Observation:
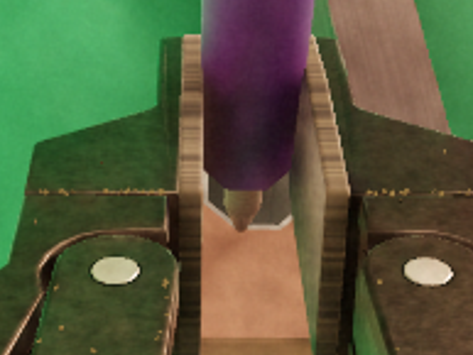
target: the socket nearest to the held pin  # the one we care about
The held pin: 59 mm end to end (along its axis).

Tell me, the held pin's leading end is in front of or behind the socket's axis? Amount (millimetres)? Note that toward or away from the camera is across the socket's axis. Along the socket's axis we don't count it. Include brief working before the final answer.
Leading end at (240, 226), socket at (256, 185)
Gap along the axis ≈ 0.4 mm
Pushed straight in, it lands at (240, 228)
Its miss has a component of 44.5 px toward the viewer
Scale that way ≈ 6.29 px/mm
Offset = 44.5 / 6.29 = 7.1 mm
=> 7.1 mm in front
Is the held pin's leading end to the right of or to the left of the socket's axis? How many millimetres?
1.6 mm left
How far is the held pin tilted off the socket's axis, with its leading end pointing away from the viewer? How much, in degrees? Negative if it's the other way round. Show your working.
If it were straight, the held pin would be seen about 36° from end-on
It's seen about 31° from end-on
Its back end leans 36 - 31 = 5° toward the viewer, so its leading end points away from the viewer
=> 5
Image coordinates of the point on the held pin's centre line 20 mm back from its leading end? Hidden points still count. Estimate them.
(247, 138)
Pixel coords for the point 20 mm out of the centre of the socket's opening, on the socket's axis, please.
(264, 83)
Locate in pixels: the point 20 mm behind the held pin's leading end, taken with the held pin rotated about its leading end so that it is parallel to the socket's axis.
(247, 126)
